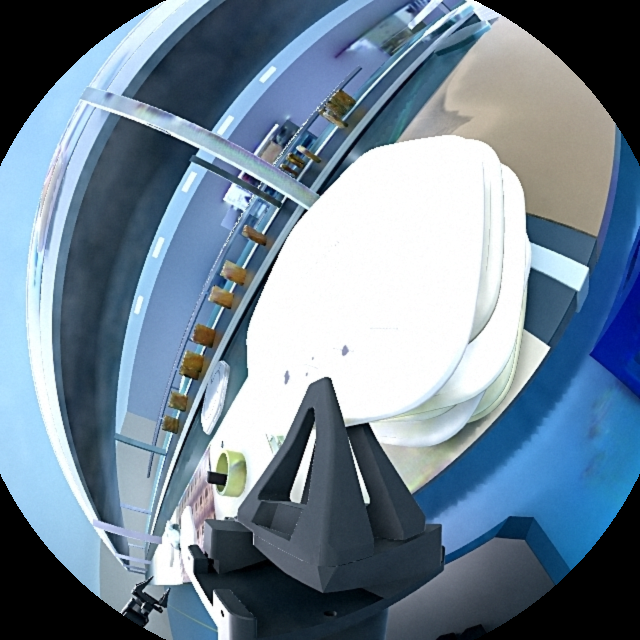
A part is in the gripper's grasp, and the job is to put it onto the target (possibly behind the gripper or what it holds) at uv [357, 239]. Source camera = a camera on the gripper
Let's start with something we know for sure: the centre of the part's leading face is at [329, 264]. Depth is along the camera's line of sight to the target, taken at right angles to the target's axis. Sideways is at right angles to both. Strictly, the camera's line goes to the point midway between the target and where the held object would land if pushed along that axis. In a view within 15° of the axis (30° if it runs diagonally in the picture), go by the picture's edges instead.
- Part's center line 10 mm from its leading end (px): [319, 258]
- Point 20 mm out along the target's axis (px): [339, 226]
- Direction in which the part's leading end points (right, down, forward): [0.79, 0.39, 0.48]
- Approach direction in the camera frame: [0.79, 0.37, 0.49]
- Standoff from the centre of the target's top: 15.8 mm
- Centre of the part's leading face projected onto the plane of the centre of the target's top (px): [344, 274]
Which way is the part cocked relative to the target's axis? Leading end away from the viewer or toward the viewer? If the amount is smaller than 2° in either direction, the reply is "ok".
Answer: ok
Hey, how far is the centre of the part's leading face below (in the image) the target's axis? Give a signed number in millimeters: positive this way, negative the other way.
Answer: 30.2
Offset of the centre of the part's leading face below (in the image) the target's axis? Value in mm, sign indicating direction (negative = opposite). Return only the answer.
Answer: 30.2
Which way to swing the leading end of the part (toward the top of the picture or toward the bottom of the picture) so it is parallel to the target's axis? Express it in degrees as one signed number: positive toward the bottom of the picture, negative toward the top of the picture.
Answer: 0
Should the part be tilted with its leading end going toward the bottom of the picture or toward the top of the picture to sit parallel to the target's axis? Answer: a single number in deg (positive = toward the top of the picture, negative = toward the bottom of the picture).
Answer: 0
